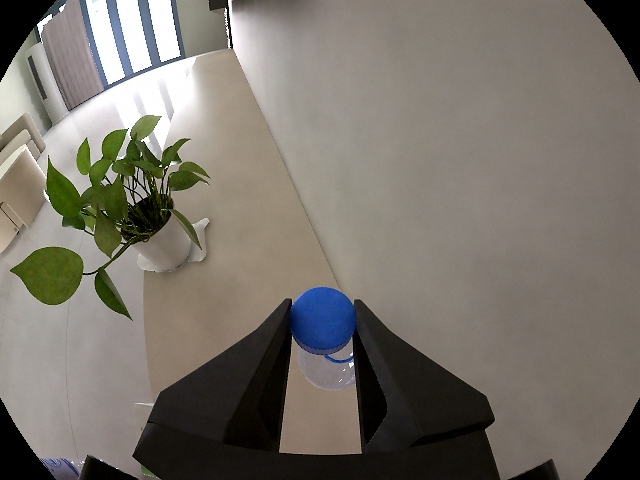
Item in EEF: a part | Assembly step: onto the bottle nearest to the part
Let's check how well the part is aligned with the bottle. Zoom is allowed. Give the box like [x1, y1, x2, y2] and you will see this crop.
[210, 270, 370, 430]
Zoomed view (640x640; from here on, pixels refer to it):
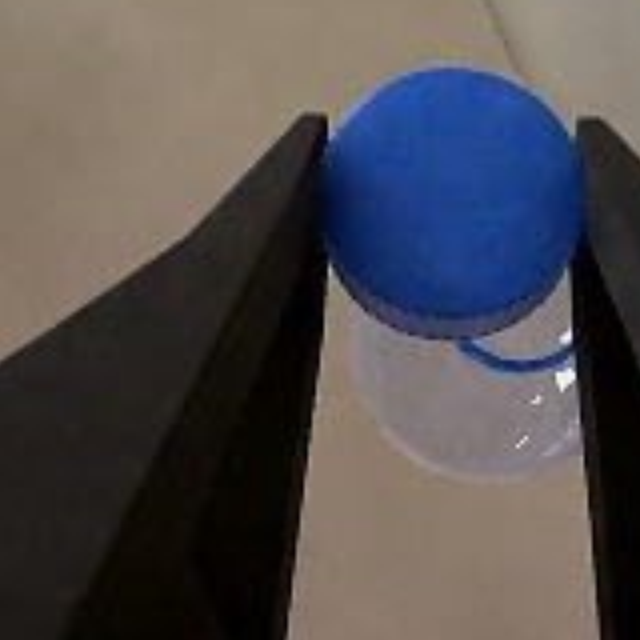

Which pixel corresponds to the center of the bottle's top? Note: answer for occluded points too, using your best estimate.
(528, 277)

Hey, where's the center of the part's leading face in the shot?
(449, 218)

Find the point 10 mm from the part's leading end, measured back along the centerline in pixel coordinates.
(451, 193)

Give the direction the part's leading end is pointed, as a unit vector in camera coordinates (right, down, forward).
[-0.01, 0.58, 0.82]

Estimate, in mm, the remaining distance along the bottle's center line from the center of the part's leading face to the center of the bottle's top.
Hard to tell when looking along the axis: about 39 to 57 mm. A look from the side would help.

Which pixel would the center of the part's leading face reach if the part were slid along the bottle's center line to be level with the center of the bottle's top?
(439, 300)

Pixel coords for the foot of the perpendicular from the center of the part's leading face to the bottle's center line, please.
(574, 186)

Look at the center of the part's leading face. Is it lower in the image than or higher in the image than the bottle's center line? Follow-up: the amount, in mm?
Lower, 3.8 mm

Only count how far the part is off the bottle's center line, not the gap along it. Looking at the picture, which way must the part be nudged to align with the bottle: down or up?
Up
